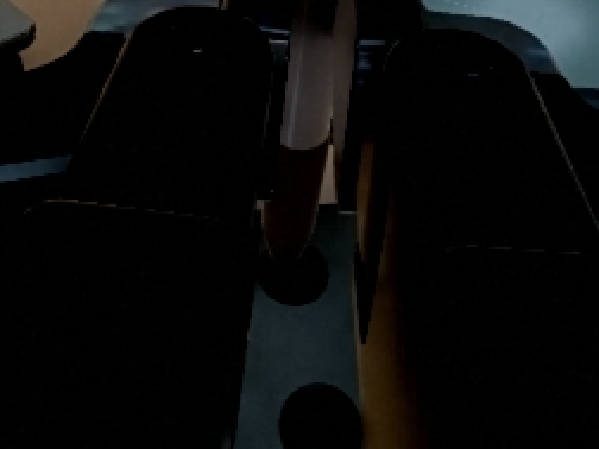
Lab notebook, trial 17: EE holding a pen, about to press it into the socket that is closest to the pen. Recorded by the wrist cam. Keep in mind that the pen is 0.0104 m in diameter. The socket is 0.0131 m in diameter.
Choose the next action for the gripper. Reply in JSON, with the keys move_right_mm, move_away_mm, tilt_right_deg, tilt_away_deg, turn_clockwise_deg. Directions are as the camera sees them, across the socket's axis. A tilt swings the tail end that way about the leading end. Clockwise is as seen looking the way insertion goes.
{"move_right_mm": 1.8, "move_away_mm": 0.0, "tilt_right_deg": 0, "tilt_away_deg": 0, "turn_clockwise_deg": 0}
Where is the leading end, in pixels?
[283, 262]
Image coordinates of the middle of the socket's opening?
[292, 271]
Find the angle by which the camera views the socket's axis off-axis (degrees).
34 degrees
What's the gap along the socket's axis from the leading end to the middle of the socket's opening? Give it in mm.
2.1 mm
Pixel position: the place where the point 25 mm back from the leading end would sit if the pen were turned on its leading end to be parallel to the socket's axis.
[295, 166]
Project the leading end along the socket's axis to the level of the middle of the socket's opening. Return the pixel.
[282, 269]
